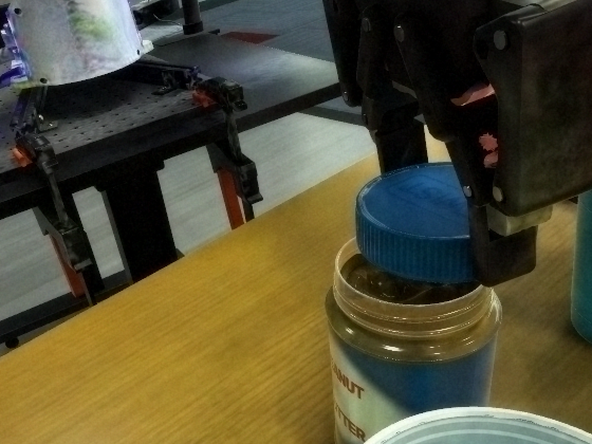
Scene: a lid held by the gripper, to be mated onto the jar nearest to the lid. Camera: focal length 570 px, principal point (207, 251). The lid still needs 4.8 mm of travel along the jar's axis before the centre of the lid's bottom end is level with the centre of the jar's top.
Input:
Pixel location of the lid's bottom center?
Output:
(441, 235)
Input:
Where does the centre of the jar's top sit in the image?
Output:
(410, 260)
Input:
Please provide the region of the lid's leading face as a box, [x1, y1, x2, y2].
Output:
[356, 197, 536, 283]
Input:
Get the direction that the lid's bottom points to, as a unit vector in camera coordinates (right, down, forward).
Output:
[0.18, 0.84, 0.51]
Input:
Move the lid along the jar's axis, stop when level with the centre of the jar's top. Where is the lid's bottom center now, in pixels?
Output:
(440, 244)
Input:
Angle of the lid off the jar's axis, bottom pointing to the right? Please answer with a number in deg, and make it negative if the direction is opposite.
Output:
+1
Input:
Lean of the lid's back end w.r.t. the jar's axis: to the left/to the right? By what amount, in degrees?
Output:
left, 1°
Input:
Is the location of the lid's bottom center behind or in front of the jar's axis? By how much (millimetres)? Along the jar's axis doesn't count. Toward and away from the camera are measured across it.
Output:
behind, 13.8 mm
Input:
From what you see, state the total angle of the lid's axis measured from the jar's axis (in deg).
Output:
1°
